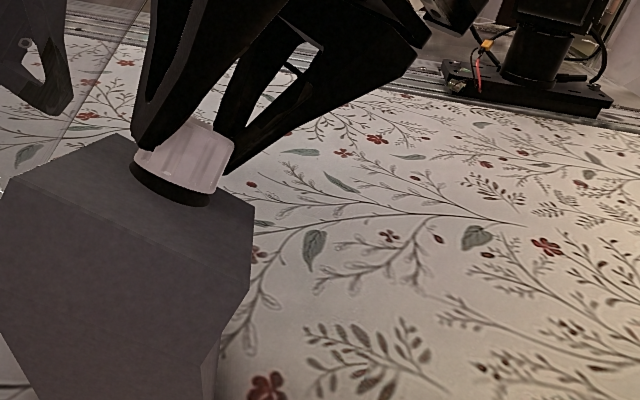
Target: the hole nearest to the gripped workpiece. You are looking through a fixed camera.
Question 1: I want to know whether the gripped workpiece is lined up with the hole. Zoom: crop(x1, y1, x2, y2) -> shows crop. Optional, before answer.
crop(110, 70, 260, 220)
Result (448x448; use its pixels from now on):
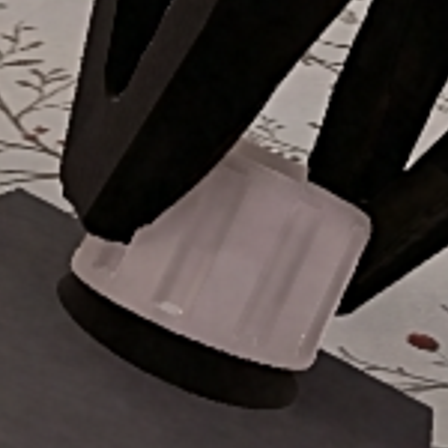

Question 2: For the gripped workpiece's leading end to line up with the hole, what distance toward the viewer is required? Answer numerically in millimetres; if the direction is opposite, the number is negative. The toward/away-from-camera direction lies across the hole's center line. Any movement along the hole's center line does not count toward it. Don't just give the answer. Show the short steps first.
Leading end at [195, 314], hole at [184, 338]
Gap along the axis ≈ 3.2 mm
Pushed straight in, it lands at [183, 337]
Its miss has a component of 0.2 px away from the viewer
Scale that way ≈ 3.0 px/mm
Offset = 0.2 / 3.0 = 0.1 mm
=> 0.1

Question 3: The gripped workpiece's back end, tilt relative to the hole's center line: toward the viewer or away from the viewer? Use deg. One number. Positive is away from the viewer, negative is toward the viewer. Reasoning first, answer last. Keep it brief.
If it were straight, the gripped workpiece would be seen about 71° from end-on
It's seen about 80° from end-on
Its back end leans 80 - 71 = 9° away from the viewer, so its leading end points toward the viewer
=> 9

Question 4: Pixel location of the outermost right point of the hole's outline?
[298, 395]

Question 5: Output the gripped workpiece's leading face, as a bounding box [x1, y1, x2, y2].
[70, 259, 310, 369]

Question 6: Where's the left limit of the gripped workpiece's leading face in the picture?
[72, 261]

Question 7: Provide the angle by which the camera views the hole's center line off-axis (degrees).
70

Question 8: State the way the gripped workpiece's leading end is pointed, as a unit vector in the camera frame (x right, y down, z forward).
[-0.45, 0.89, 0.08]

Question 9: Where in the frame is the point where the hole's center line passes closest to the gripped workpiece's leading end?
[196, 315]
